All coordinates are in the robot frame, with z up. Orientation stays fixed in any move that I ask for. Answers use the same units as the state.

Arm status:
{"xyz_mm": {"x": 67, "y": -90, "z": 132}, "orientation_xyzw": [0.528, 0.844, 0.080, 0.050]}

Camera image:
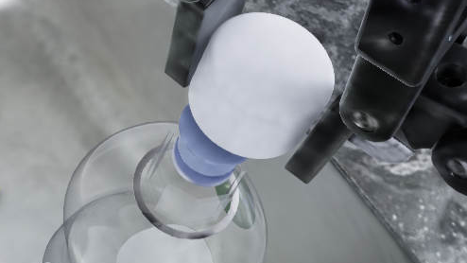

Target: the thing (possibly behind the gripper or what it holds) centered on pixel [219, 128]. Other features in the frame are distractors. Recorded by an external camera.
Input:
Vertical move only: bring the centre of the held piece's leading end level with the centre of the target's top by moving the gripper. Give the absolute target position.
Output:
{"x": 67, "y": -90, "z": 130}
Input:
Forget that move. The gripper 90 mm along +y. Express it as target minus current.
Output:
{"x": 0, "y": 90, "z": 0}
